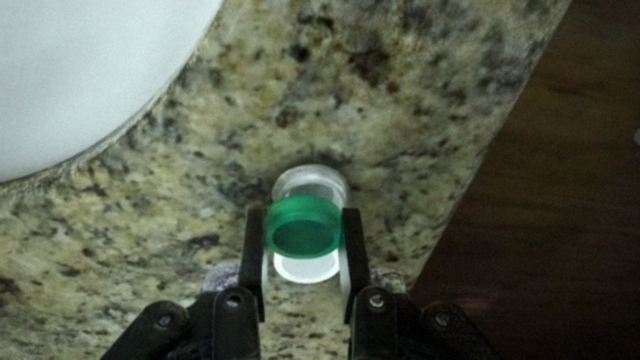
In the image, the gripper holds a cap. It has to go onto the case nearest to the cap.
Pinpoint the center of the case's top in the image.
[312, 206]
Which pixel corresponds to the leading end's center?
[303, 219]
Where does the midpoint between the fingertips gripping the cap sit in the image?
[303, 221]
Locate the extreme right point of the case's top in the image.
[345, 204]
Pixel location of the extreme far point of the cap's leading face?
[304, 241]
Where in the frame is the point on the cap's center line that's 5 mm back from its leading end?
[303, 229]
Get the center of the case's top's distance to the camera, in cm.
18.4 cm
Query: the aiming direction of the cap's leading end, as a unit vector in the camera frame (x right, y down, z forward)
[-0.03, -0.74, 0.67]
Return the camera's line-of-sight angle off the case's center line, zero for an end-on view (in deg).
45 degrees
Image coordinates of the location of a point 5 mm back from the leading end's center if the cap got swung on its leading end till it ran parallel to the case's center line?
[303, 228]
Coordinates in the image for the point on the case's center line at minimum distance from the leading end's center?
[312, 216]
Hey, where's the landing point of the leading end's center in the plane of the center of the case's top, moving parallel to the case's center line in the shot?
[303, 208]
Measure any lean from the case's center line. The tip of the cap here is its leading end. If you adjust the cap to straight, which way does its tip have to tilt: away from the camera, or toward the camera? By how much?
Away from the camera, 6 degrees
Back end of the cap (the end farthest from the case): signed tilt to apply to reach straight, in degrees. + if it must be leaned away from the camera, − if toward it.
-6°
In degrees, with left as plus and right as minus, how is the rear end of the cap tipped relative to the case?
+2°
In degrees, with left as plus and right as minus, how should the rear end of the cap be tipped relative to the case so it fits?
-2°
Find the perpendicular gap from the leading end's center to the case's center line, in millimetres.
4 mm
